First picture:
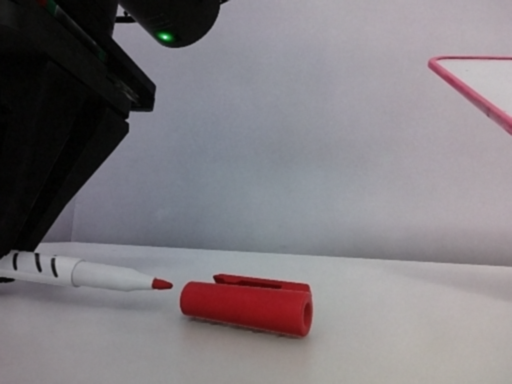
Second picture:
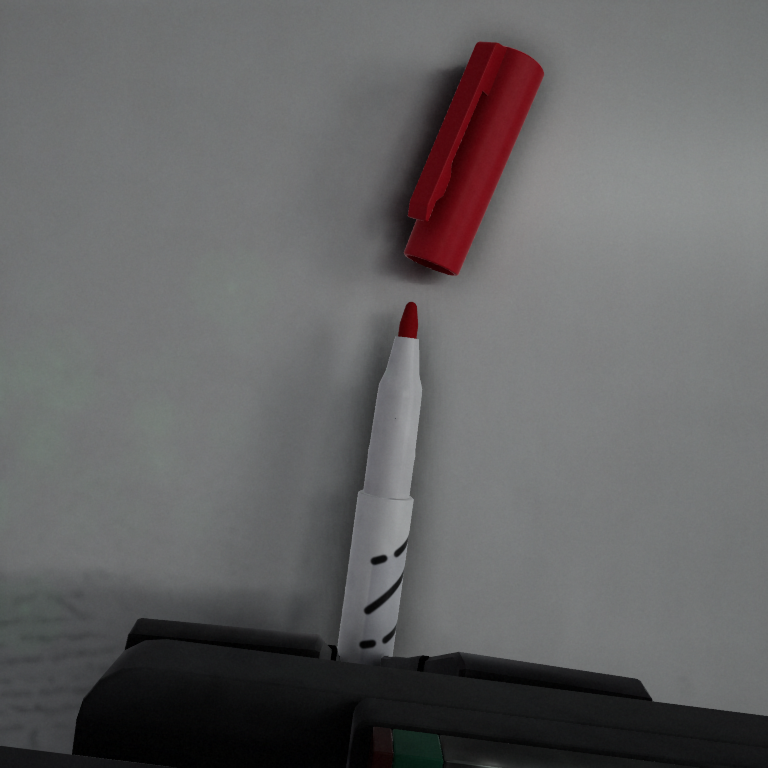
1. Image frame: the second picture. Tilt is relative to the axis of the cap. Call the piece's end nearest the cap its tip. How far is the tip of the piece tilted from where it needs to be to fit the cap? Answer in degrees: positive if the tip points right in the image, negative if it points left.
-14°
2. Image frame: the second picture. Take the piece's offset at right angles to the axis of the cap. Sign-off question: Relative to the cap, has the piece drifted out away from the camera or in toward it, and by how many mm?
In toward the camera, 3.1 mm
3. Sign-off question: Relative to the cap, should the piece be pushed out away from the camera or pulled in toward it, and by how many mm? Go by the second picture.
Out away from the camera, 3.1 mm
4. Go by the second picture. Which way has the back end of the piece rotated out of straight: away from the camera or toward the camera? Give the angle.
Toward the camera, 2°
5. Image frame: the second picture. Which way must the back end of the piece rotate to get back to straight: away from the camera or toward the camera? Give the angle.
Away from the camera, 2°
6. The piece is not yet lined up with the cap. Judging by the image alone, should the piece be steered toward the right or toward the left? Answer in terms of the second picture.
Toward the right
